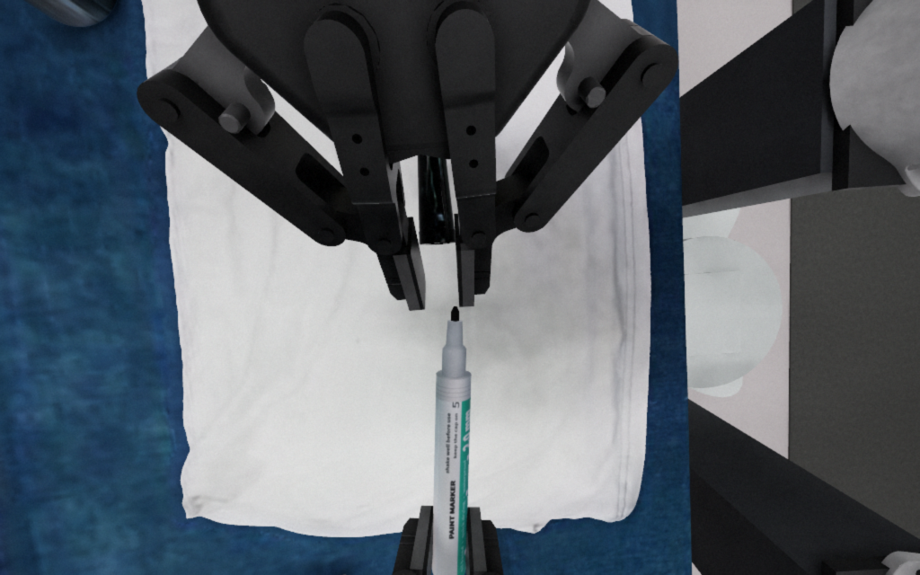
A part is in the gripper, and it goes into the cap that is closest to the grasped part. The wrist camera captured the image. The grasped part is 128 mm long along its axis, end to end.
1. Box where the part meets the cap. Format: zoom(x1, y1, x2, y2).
zoom(340, 200, 530, 390)
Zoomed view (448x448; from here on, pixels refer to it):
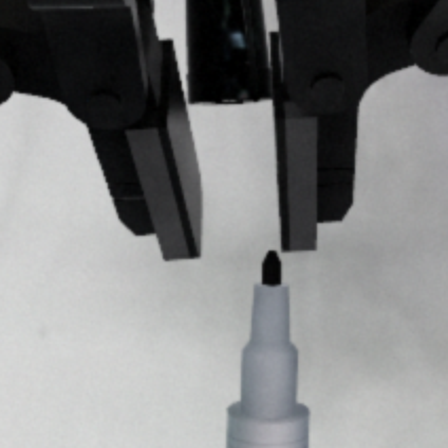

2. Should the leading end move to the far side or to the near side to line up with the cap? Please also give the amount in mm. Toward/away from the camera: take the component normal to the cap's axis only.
Can't tell exactly from this view: probably between 25 mm to the near side and 6 mm to the far side. I'd look again from closer, or from another side.

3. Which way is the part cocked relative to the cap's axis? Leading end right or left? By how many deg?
5 degrees right

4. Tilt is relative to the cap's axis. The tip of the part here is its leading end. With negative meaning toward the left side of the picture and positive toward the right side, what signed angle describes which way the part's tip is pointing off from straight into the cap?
+5°

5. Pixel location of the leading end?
(272, 250)

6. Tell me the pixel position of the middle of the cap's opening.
(230, 102)

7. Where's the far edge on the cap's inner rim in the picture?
(231, 104)

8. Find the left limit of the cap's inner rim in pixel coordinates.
(200, 104)

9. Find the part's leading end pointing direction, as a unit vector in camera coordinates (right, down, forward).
[0.02, -1.00, -0.06]

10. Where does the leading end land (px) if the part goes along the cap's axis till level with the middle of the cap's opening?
(262, 100)
